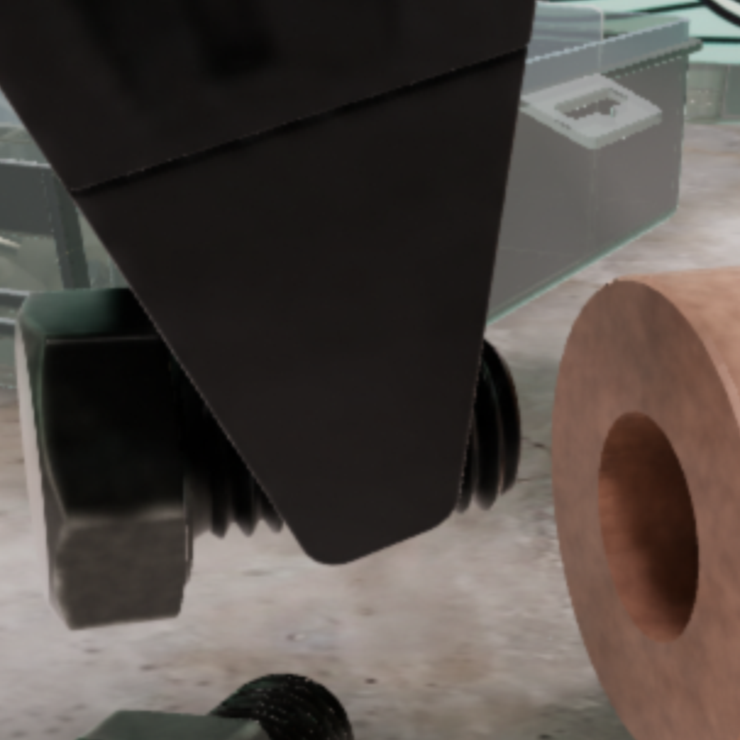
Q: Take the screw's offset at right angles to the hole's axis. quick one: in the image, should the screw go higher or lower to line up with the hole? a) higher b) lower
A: b

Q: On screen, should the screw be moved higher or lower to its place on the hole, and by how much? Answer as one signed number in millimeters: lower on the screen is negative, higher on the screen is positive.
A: -10 mm

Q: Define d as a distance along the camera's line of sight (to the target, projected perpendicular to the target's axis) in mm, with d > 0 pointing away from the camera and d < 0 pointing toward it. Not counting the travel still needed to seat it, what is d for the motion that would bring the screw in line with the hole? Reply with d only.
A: 2

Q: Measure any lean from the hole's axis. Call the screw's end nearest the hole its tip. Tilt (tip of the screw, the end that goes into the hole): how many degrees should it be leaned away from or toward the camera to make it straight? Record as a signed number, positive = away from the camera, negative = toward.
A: 2°

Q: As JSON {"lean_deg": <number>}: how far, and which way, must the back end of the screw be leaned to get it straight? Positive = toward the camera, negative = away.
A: {"lean_deg": 2}

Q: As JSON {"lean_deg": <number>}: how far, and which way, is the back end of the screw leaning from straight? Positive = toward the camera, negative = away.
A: {"lean_deg": -2}

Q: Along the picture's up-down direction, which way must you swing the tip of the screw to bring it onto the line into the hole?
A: Upward

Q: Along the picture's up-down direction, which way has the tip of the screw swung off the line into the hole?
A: Downward
